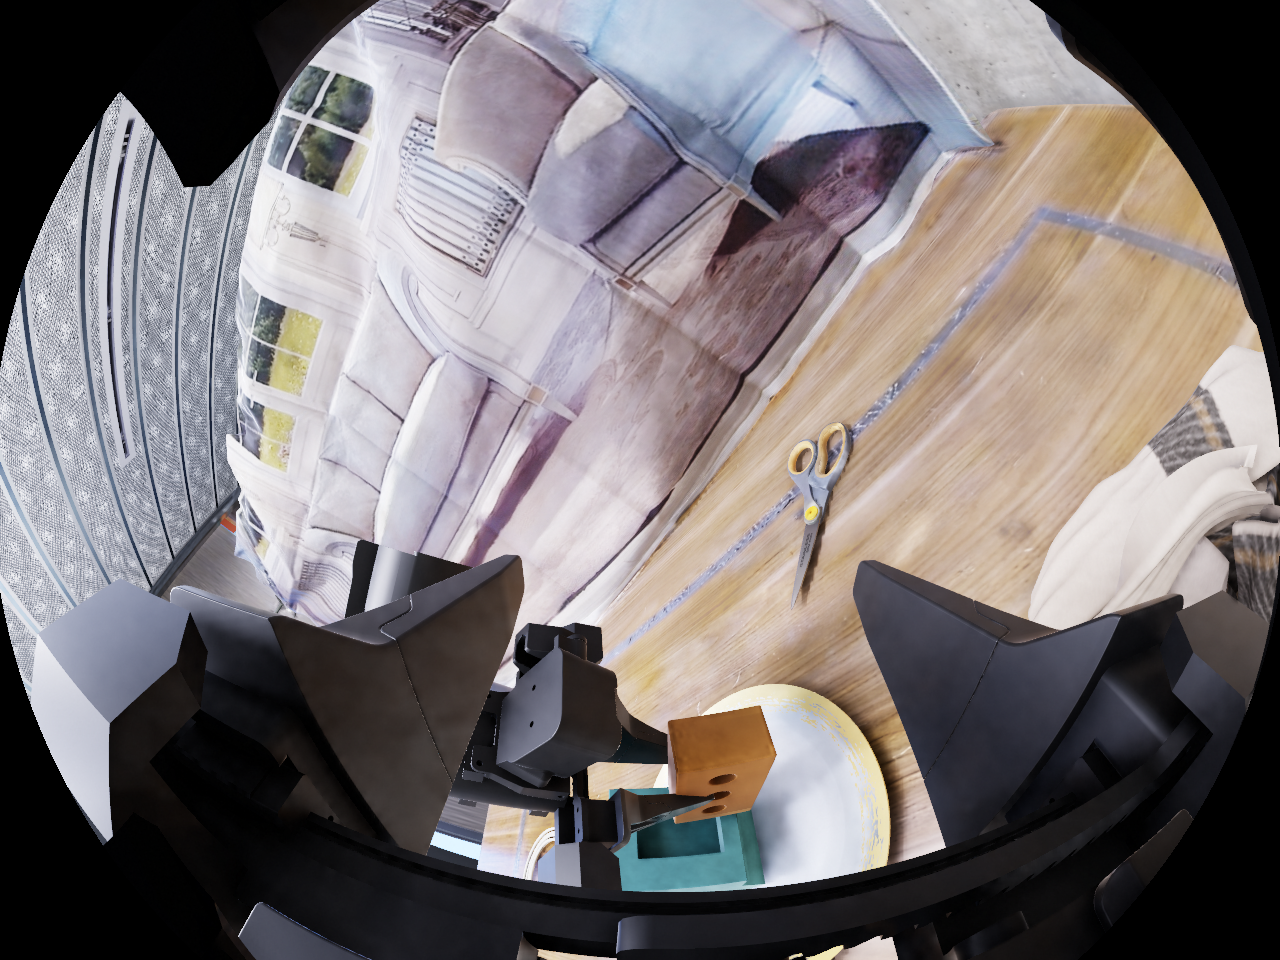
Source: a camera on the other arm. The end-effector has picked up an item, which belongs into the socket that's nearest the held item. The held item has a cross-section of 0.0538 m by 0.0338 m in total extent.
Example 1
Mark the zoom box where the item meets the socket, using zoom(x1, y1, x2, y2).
zoom(570, 690, 810, 930)
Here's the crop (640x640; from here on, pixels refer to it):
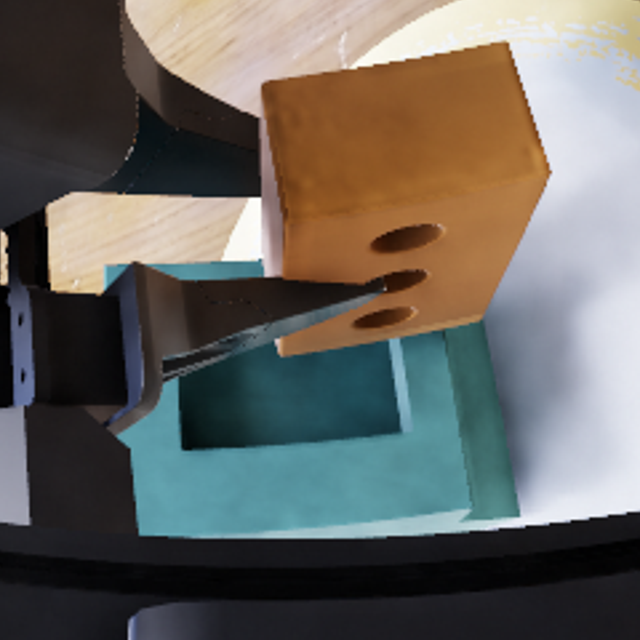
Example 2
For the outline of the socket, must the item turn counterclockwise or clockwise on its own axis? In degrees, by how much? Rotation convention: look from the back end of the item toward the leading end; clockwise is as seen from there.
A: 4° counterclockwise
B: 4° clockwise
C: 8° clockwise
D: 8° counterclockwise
B
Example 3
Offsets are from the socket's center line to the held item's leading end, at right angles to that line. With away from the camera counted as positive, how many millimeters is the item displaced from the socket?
30.5 mm
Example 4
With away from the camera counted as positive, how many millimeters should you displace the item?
-30.5 mm
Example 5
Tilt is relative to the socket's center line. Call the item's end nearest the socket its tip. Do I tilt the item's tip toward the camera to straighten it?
Yes.
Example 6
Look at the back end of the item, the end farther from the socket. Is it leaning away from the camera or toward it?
Toward it
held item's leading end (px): [369, 286]
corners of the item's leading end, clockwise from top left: [260, 247], [453, 215], [481, 321], [278, 358]
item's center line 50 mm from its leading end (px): [385, 219]
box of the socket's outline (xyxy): [175, 304, 413, 450]
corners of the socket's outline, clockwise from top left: [175, 320], [394, 304], [413, 431], [180, 450]
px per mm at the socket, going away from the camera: 3.4
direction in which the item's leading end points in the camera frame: [0.05, 0.87, 0.50]
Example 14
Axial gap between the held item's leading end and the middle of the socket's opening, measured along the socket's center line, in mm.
Hard to tell from this far: probably 0 to 14 mm. A closer look would settle it.
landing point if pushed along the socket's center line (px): [368, 291]
